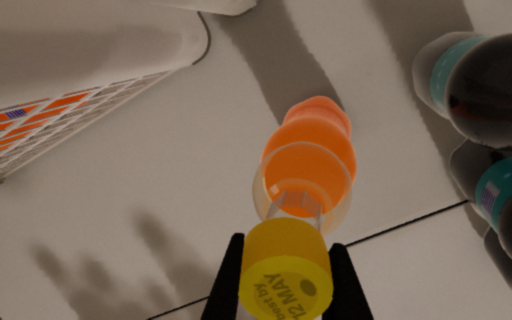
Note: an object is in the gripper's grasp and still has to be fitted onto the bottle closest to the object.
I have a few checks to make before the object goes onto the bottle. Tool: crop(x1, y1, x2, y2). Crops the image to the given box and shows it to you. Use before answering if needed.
crop(190, 110, 400, 320)
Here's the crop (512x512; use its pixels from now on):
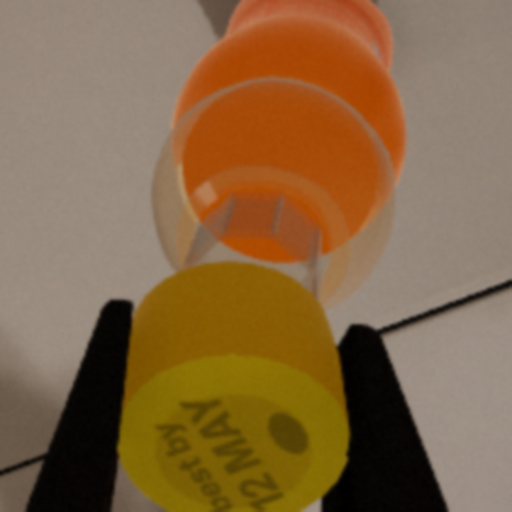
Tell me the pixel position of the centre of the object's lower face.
[229, 345]
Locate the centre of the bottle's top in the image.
[250, 290]
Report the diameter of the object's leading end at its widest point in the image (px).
205 px
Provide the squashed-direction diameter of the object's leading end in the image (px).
159 px
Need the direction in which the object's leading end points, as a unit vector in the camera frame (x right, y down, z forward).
[0.04, -0.45, 0.89]
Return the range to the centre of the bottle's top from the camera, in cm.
15.2 cm
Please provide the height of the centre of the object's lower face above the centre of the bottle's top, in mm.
25.3 mm
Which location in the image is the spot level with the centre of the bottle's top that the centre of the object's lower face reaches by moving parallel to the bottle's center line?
[250, 259]
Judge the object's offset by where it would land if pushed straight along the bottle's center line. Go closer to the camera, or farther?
Farther.
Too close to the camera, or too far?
Too close.
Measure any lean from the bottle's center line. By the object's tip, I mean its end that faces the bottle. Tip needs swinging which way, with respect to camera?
Away from the camera.
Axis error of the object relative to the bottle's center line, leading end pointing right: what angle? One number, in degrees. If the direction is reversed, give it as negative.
-11
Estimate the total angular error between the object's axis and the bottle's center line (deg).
12 degrees
